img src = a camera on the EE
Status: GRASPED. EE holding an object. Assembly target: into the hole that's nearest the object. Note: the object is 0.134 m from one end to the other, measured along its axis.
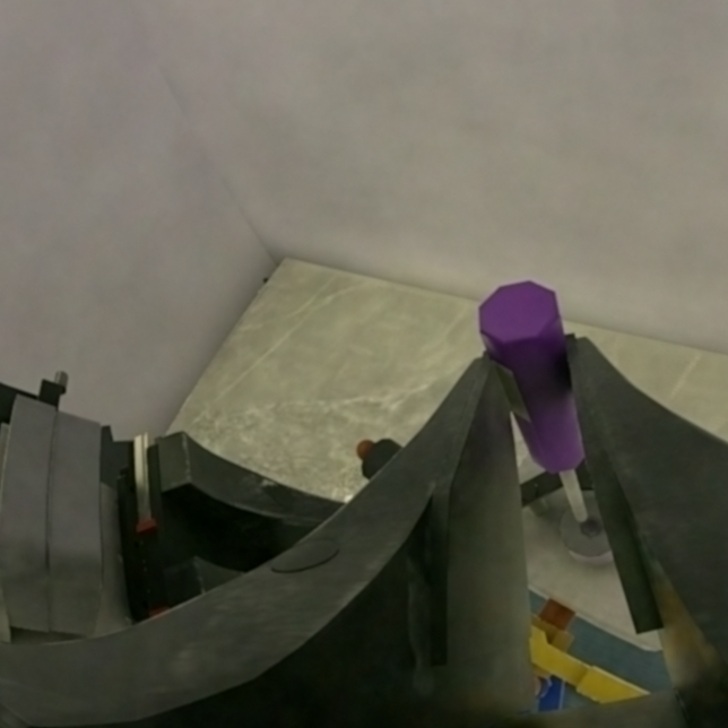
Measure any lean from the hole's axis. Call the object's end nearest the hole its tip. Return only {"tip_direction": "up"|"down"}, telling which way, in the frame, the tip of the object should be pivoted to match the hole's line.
{"tip_direction": "up"}
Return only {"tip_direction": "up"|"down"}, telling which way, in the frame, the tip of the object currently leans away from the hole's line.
{"tip_direction": "down"}
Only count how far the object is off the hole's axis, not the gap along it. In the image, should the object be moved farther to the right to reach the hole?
Yes
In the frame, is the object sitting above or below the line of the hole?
Above
